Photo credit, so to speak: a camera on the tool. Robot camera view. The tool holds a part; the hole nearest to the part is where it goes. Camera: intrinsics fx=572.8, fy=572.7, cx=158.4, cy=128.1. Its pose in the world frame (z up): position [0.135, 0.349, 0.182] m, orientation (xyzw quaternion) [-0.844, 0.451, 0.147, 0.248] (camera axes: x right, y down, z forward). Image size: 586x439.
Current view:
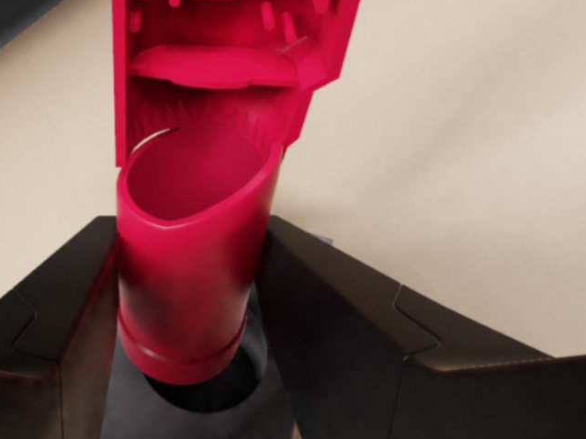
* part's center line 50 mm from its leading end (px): [196, 160]
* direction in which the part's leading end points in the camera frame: [-0.03, 0.76, 0.65]

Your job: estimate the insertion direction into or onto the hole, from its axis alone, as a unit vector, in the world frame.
[-0.62, 0.04, -0.79]

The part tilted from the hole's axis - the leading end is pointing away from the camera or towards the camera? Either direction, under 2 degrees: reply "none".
towards

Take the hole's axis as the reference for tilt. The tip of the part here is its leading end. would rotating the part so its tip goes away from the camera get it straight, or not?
yes

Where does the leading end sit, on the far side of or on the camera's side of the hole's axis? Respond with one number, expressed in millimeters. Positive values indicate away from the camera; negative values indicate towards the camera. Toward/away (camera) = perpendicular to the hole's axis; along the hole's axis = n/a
1.1

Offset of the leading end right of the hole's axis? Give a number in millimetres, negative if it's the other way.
-5.2

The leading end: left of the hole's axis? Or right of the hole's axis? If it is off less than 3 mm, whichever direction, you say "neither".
left
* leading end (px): [179, 327]
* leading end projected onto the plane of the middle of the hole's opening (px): [178, 338]

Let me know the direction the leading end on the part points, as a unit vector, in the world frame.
[-0.67, 0.03, -0.74]

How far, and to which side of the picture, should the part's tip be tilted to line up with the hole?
2° to the right

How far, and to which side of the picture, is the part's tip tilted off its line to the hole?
2° to the left
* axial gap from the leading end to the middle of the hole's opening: 5.1 mm
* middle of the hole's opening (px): [202, 345]
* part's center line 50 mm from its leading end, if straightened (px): [185, 174]

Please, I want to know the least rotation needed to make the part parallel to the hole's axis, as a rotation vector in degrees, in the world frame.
[1, -4, -1]
